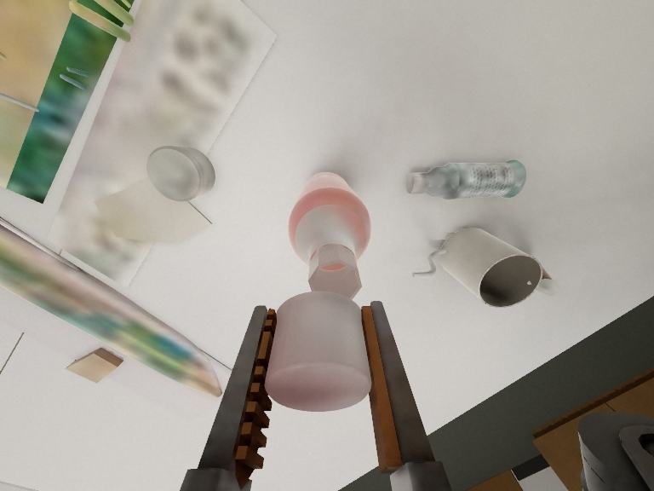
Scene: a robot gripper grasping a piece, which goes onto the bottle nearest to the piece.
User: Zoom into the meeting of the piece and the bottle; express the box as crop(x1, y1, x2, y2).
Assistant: crop(190, 230, 400, 440)
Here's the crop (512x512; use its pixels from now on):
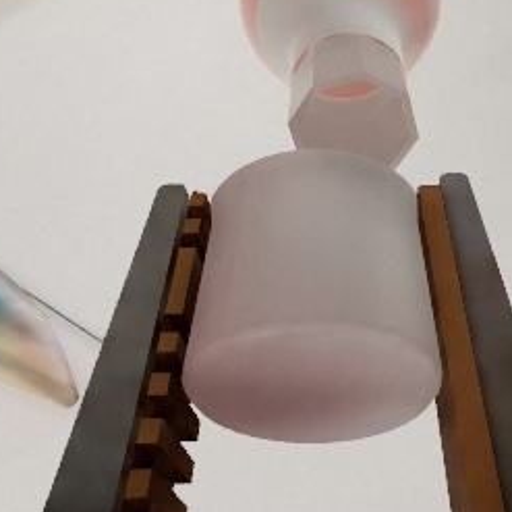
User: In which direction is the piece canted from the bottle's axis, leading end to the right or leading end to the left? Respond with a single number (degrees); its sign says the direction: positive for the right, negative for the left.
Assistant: 1
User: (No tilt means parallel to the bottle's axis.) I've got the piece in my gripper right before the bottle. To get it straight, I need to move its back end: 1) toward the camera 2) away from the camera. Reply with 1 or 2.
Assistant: 1
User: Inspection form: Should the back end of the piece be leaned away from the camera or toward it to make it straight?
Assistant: The back end should be leaned 12° toward the camera.
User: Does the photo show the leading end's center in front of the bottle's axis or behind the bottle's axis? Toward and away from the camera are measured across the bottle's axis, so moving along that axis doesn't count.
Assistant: Behind
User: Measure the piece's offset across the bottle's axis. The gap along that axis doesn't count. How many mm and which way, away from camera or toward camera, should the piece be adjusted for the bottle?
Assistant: 1.4 mm toward the camera.
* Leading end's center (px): (315, 224)
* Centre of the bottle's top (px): (353, 130)
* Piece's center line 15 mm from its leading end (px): (314, 328)
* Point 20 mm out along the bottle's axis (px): (362, 203)
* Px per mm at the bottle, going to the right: 5.4
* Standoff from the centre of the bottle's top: 22.2 mm
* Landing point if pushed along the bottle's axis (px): (315, 139)
